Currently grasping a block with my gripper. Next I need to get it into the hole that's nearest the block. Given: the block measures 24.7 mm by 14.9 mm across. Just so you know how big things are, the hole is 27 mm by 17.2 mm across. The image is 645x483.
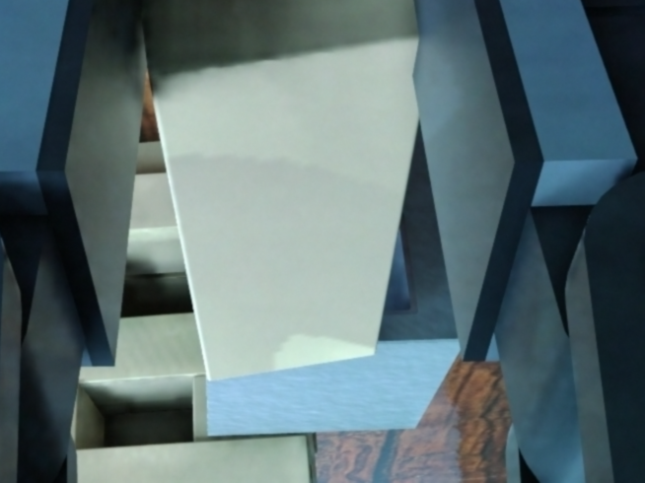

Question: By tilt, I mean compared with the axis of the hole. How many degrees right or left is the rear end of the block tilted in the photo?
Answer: 4° left.

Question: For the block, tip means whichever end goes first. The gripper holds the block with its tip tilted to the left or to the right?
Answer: The tip is tilted to the right.

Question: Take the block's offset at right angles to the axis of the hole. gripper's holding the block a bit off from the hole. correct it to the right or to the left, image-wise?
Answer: to the right

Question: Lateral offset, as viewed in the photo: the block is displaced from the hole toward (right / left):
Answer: Left

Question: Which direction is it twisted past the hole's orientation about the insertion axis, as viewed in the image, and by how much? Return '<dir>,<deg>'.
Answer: counterclockwise,6

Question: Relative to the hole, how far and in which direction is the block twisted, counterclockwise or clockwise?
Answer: It's twisted 6° counterclockwise.

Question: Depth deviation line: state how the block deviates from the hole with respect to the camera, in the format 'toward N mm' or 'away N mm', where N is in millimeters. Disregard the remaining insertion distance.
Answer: toward 15.6 mm

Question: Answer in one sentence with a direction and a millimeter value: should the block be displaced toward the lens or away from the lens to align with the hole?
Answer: It should be displaced 15.6 mm away from the lens.
